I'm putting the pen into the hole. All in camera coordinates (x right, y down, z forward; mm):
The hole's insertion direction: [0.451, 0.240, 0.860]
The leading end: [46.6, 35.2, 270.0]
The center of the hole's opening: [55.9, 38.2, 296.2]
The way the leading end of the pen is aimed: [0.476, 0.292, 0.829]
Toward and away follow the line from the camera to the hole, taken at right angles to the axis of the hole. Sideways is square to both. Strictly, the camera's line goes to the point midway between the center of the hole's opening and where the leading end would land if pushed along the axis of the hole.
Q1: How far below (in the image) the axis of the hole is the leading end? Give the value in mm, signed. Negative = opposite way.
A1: 2
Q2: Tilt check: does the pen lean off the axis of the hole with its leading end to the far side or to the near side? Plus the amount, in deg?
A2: 3° to the near side
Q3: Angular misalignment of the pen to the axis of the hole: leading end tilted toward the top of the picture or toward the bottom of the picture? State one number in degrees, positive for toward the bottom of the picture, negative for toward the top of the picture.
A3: 2
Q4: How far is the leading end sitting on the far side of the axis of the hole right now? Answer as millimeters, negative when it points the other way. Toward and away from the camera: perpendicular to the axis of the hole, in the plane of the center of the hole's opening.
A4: -5
